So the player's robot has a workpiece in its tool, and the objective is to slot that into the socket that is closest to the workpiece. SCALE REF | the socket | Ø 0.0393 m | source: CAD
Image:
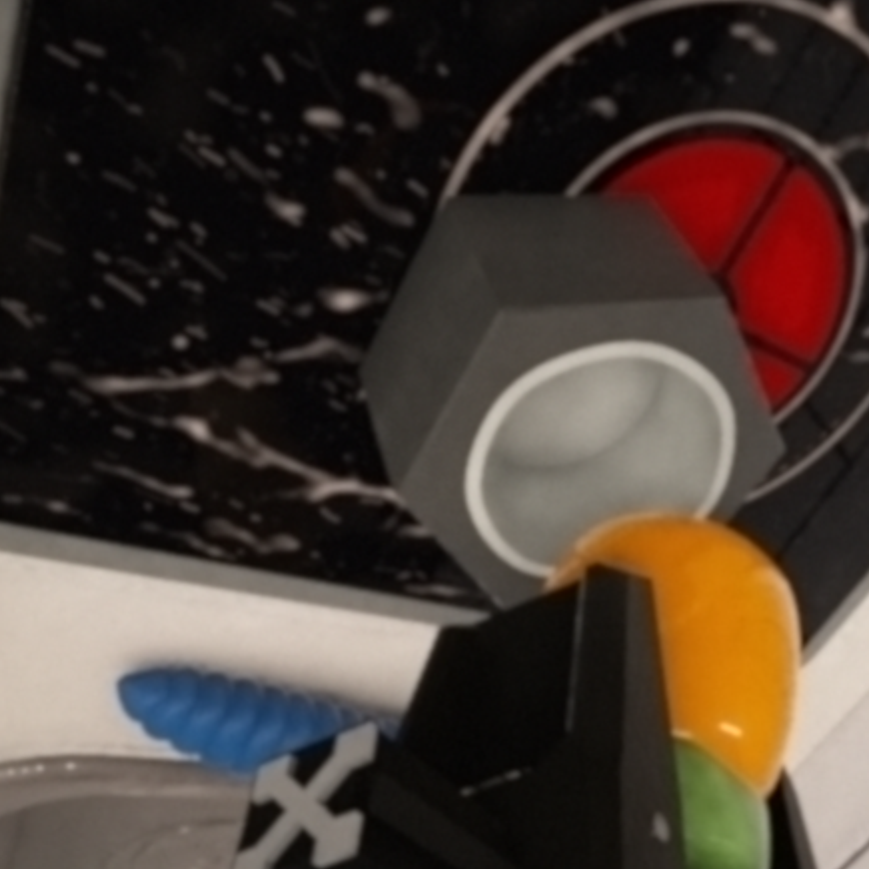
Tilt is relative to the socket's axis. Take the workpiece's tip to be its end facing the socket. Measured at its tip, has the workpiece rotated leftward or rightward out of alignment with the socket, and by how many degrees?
Rightward, 28°
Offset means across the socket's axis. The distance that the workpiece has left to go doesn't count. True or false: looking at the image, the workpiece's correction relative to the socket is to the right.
False
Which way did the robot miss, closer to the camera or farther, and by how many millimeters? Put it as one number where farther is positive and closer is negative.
+4 mm
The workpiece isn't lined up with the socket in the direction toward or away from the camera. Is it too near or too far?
Too far
